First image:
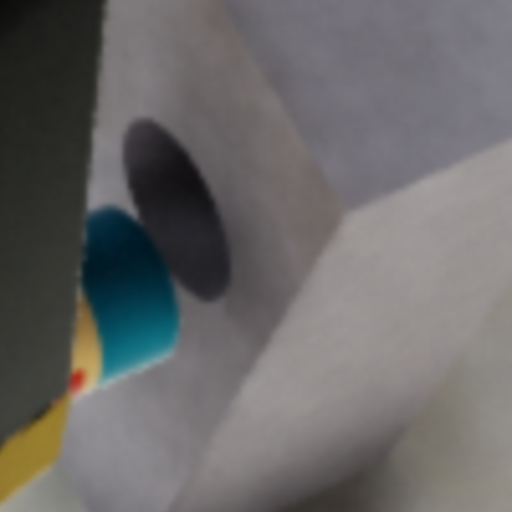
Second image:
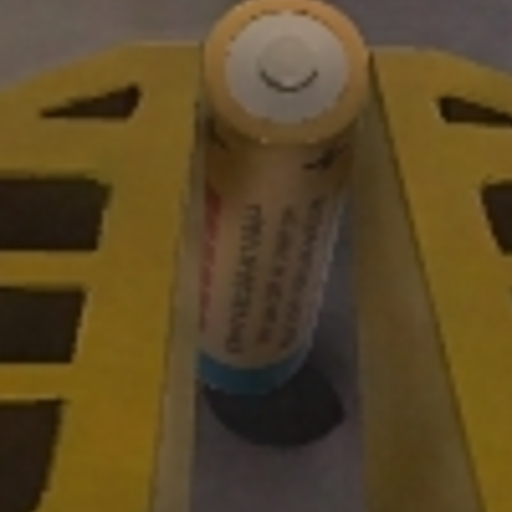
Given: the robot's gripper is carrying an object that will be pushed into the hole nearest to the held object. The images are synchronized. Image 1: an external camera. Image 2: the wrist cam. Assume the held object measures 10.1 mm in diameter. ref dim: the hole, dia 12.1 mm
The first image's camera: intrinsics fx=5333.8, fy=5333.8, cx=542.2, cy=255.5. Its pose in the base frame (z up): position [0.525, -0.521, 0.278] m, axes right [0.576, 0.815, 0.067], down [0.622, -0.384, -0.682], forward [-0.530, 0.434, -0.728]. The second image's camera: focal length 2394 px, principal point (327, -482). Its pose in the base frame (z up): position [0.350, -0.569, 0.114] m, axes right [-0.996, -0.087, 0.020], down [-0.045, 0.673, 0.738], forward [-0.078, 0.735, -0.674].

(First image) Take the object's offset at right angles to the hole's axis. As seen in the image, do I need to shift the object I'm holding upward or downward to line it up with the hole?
upward
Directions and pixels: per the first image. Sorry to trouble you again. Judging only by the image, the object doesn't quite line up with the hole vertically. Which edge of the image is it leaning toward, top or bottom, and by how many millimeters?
Bottom, 3.0 mm
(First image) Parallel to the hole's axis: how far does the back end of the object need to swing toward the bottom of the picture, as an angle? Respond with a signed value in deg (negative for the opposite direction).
2
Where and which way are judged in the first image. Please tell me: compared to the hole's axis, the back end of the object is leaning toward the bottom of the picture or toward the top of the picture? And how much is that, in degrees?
2° up
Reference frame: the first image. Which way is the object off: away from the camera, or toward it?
toward
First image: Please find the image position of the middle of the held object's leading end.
(144, 278)
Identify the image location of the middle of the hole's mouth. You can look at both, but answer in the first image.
(176, 210)
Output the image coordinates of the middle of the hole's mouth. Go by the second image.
(280, 366)
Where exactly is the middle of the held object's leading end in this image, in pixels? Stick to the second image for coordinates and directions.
(242, 329)
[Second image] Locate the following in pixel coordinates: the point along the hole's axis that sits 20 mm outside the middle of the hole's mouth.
(301, 244)
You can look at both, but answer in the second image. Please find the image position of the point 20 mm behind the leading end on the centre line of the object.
(261, 218)
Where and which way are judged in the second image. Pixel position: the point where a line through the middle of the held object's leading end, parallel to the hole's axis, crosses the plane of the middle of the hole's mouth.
(239, 353)
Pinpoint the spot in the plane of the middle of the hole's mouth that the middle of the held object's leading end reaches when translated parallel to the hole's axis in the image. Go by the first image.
(202, 251)
